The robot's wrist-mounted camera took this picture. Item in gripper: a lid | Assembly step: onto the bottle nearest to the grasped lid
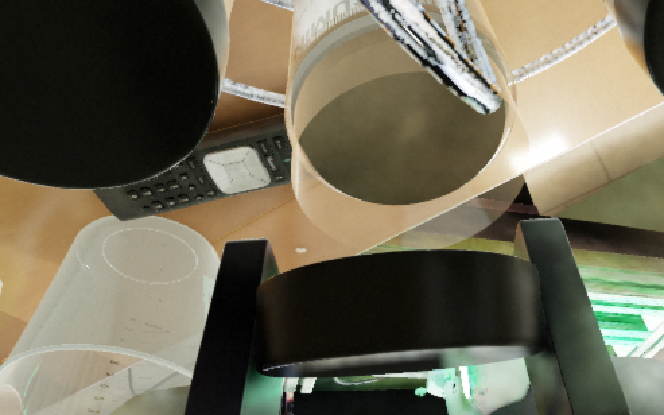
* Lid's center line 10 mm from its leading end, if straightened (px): (404,340)
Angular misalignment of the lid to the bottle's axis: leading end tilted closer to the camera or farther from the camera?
Closer
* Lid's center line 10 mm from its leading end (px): (402,349)
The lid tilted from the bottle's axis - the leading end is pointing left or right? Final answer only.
Right
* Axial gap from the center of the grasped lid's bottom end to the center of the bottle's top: 25.1 mm
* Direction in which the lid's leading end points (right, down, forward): [-0.08, -0.94, 0.34]
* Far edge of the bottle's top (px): (413,204)
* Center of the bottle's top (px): (404,133)
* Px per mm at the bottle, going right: 5.5
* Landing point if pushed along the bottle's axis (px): (386,183)
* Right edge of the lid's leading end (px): (535,274)
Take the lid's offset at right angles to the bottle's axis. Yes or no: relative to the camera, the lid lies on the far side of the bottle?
Yes
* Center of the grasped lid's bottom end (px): (398,286)
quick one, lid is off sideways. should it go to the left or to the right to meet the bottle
to the right
